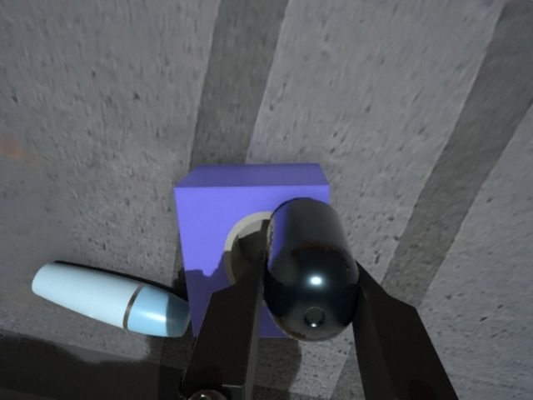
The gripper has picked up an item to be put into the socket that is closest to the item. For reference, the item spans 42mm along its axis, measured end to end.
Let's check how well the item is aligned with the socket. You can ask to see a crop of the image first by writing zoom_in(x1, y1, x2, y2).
zoom_in(180, 100, 460, 380)
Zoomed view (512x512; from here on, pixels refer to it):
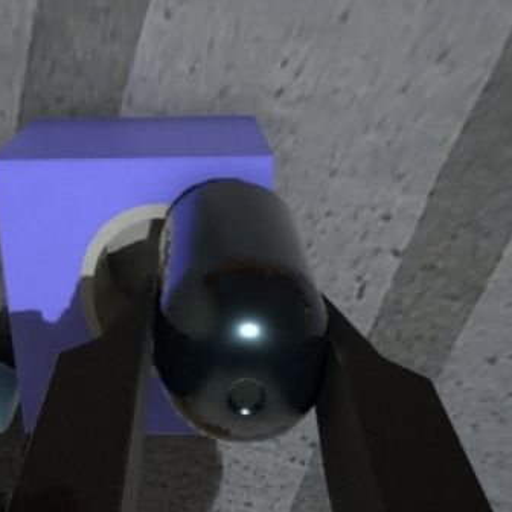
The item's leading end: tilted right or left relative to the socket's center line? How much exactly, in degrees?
0°
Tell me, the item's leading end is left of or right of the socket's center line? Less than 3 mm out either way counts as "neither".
right
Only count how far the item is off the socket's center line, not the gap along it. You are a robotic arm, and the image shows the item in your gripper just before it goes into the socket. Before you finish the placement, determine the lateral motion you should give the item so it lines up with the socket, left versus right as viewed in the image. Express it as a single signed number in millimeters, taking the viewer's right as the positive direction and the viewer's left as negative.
-15.3 mm
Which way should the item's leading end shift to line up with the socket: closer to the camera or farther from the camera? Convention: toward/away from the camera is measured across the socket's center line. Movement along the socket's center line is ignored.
farther
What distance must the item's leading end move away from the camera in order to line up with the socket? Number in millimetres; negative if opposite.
13.3
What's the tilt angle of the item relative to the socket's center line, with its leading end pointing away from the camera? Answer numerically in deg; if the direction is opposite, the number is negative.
-5
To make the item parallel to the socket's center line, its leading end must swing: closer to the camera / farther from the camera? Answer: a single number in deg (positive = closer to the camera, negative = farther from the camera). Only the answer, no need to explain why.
-5
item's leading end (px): (229, 256)
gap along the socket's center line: 6.1 mm
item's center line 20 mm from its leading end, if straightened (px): (236, 305)
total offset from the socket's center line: 20.3 mm
